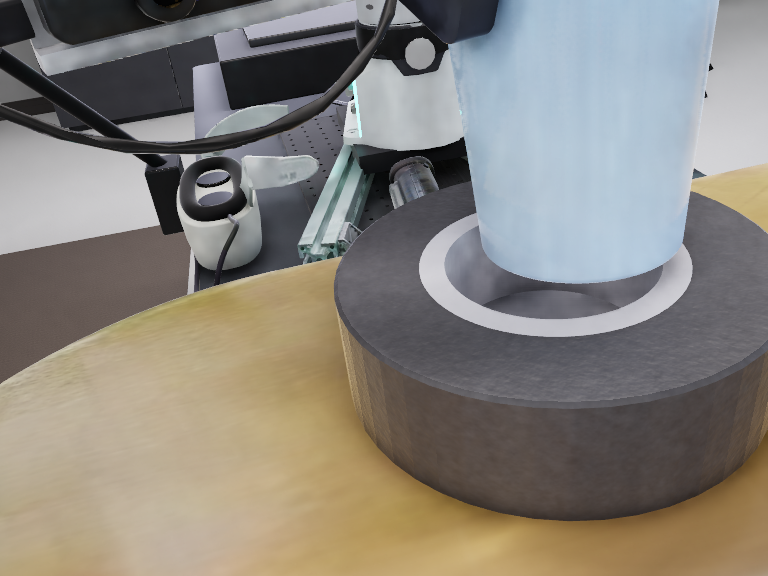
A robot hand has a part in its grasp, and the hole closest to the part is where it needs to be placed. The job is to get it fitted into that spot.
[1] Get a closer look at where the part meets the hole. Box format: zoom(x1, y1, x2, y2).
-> zoom(298, 0, 768, 470)
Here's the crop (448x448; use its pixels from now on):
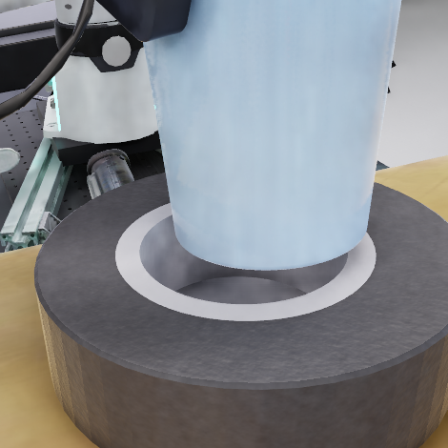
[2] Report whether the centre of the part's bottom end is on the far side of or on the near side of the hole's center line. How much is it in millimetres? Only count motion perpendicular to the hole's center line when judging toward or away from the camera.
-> 3.7 mm to the far side
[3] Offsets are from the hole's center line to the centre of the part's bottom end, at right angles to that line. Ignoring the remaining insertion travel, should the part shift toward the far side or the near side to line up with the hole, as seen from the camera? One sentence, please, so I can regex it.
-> It should shift toward the near side.
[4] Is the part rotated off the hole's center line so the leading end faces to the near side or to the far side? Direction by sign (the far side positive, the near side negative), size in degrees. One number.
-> -4
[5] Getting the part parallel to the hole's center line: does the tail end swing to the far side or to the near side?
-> Near side
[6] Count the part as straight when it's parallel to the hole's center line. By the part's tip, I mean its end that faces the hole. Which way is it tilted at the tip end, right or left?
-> right
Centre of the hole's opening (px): (240, 246)
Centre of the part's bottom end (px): (267, 229)
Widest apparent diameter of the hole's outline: 209 px
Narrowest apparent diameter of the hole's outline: 103 px
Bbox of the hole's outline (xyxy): [139, 201, 348, 304]
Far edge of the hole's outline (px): (242, 200)
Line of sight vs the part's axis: 65 degrees
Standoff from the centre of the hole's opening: 1.9 mm
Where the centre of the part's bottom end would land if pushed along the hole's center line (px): (267, 237)
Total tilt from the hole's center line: 5 degrees
